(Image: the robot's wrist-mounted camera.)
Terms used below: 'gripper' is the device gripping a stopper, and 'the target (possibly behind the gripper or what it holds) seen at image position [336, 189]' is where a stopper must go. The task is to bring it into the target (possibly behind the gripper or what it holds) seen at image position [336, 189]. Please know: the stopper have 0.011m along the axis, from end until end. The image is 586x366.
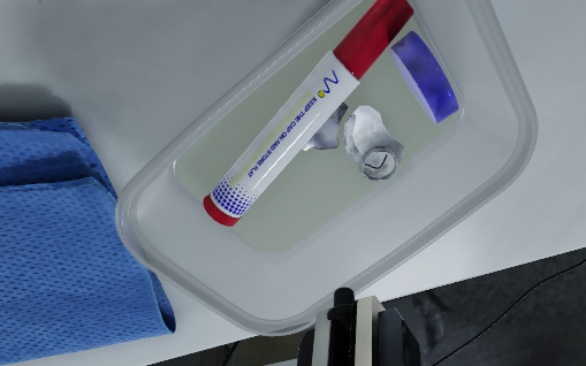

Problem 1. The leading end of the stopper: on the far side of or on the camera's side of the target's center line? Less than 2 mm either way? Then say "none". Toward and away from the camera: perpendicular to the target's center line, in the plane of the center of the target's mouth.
Camera's side

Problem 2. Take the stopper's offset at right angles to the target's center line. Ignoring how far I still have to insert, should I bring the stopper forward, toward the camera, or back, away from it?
I should bring it back.

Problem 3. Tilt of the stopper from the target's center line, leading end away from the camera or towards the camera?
Towards

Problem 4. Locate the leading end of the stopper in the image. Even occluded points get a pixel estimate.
(343, 291)

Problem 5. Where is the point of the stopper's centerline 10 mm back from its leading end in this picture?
(345, 320)

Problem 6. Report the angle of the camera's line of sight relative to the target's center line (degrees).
29°

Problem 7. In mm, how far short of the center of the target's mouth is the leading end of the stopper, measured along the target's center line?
71.6 mm

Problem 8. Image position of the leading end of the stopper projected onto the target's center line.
(372, 298)

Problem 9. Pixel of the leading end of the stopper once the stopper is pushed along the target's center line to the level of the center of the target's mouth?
(315, 182)
